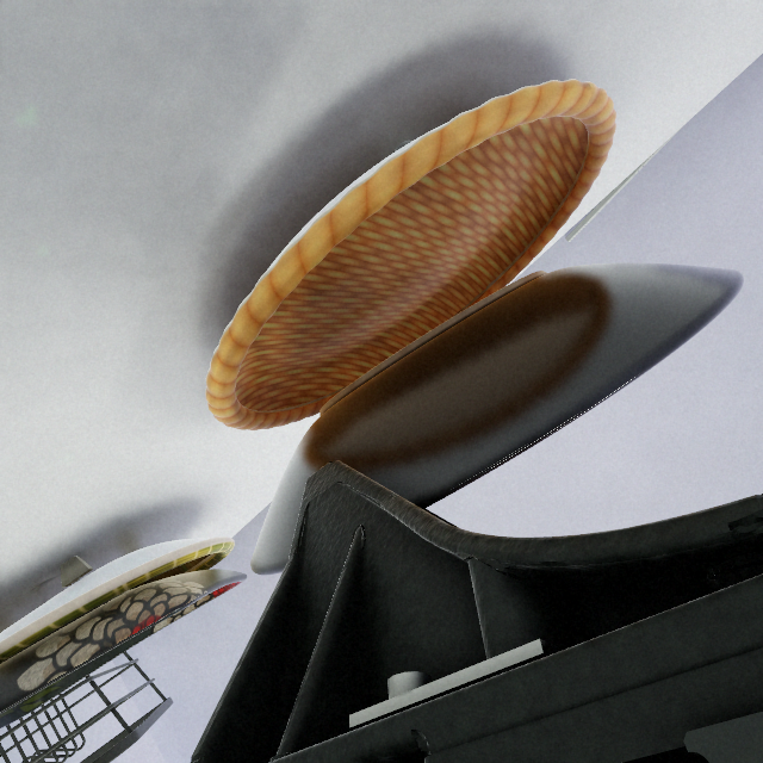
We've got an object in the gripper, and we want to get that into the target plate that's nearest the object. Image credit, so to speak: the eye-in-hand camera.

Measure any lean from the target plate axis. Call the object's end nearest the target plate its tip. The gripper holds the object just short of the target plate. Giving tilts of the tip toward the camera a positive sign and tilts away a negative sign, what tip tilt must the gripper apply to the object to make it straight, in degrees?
-8°
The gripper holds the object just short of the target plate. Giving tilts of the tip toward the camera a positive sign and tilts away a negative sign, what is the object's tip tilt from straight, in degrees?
+8°
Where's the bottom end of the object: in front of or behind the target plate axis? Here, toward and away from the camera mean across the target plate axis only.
behind
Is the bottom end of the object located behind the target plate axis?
yes
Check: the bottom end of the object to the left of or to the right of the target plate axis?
left
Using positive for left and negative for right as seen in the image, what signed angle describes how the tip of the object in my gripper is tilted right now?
-5°
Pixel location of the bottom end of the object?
(428, 343)
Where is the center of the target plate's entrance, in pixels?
(421, 298)
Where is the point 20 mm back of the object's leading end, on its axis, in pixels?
(455, 385)
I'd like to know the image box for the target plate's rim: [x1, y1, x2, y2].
[233, 115, 600, 422]
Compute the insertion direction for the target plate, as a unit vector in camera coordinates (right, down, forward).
[-0.57, -0.79, 0.21]
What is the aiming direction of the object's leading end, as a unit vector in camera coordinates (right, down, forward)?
[-0.53, -0.85, 0.05]
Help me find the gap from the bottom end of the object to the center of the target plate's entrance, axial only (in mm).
13.9
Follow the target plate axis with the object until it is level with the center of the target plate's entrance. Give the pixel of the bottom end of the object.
(408, 316)
